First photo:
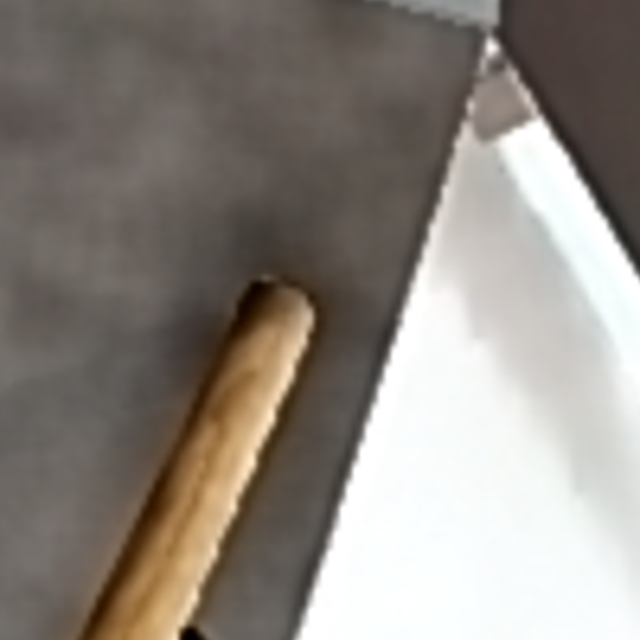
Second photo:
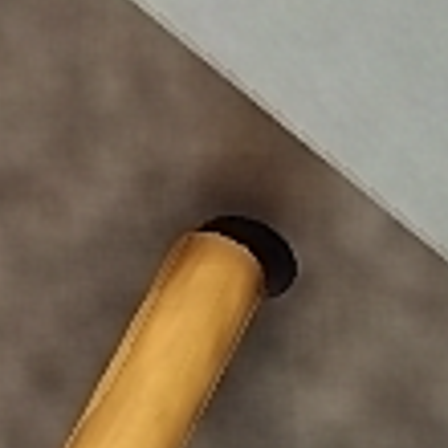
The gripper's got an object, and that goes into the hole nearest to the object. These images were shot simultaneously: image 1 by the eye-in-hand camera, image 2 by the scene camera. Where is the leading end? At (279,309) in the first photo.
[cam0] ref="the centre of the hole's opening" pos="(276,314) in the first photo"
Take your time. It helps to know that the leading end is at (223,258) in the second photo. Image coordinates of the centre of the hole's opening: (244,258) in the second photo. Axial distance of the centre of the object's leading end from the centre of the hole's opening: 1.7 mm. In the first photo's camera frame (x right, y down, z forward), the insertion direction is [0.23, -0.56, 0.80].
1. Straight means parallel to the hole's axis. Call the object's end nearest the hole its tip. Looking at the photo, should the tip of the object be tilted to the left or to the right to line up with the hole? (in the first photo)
To the left.
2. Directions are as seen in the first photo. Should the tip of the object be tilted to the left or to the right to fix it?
The tip should be tilted to the left.
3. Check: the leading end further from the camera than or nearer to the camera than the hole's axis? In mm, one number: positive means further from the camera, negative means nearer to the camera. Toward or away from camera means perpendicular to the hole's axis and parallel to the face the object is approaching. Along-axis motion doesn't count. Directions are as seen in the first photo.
-1.6
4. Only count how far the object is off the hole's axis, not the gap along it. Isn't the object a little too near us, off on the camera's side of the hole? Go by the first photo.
Yes
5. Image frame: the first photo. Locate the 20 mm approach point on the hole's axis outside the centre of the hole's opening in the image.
(255,403)
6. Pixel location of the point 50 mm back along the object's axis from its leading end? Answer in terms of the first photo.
(174,539)
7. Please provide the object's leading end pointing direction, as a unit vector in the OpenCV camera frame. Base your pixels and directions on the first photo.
[0.32, -0.52, 0.79]
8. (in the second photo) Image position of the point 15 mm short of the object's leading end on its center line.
(155,390)
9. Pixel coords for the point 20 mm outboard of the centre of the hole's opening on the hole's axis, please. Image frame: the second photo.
(168,425)
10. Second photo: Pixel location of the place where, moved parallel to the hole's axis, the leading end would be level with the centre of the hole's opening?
(229,244)
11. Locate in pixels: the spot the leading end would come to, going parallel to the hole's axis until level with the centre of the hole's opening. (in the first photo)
(281,301)
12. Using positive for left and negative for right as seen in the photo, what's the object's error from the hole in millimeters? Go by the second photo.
+1.5 mm
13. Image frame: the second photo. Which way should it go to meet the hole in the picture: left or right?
Right
